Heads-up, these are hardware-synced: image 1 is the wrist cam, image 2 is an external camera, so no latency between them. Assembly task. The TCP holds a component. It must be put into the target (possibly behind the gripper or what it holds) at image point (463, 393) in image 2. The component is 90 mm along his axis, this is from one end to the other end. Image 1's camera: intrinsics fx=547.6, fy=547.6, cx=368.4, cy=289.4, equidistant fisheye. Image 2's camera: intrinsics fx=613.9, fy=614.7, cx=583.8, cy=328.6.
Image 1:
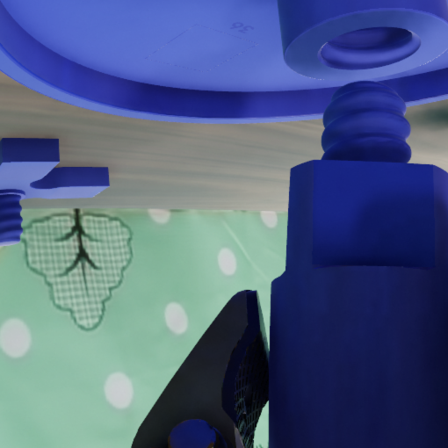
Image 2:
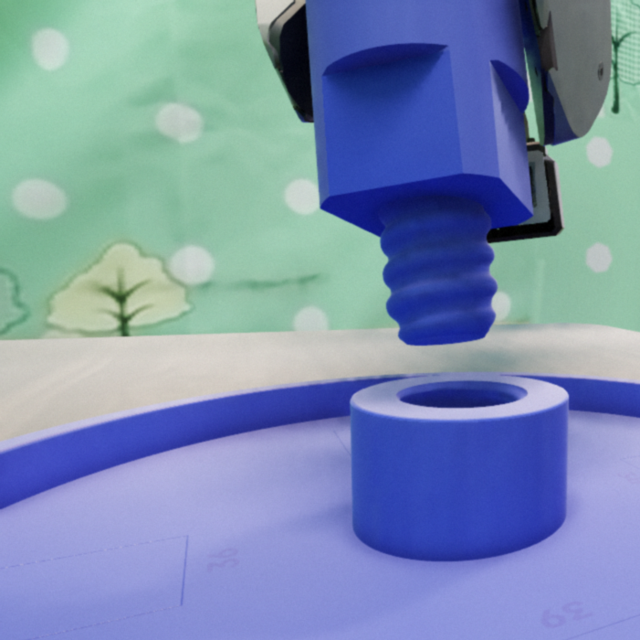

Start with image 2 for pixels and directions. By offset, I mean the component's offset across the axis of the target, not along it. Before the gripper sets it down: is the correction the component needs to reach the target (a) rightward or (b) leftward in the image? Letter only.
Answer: a

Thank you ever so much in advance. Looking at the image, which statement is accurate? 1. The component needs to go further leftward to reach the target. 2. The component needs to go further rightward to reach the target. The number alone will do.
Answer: 2

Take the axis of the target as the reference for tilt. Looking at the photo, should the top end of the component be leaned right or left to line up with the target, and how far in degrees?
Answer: Right, 5°

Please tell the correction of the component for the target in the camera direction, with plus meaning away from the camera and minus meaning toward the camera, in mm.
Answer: +2.9 mm

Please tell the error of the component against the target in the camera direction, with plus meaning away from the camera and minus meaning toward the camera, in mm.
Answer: -2.9 mm

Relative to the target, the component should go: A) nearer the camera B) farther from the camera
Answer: B

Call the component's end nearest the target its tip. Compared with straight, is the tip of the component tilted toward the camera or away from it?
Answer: The tip is tilted 13° toward the camera.

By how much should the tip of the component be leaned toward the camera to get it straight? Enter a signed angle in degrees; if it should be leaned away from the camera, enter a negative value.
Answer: -13°
